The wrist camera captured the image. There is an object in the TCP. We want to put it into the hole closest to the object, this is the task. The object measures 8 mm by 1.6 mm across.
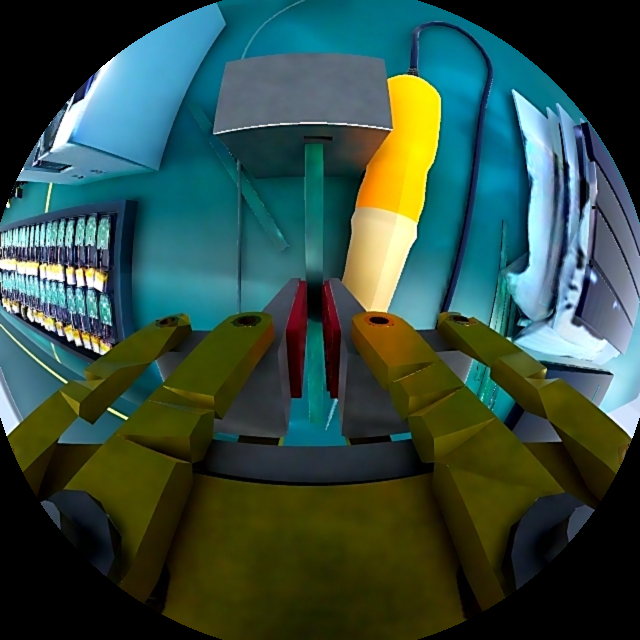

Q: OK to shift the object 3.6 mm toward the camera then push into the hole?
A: No. Swing the object's back end 3° toward the camera, pivoting on its leading end. Then make that move, and slide it straight in.
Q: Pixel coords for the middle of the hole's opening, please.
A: x=318, y=139
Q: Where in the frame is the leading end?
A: x=314, y=143
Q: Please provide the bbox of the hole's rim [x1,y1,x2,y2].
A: [302, 136, 334, 143]
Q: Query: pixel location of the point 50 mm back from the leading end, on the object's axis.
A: x=314, y=248
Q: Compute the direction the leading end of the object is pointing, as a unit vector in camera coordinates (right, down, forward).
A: [0.00, -0.93, -0.36]
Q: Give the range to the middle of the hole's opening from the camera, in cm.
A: 11.1 cm
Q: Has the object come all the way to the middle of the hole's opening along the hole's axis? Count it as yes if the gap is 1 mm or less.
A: yes
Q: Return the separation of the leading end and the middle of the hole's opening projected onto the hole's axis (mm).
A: 0.6 mm
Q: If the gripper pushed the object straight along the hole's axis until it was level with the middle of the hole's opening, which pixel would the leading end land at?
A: x=314, y=142
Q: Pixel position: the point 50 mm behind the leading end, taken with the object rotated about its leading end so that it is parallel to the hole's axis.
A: x=313, y=248
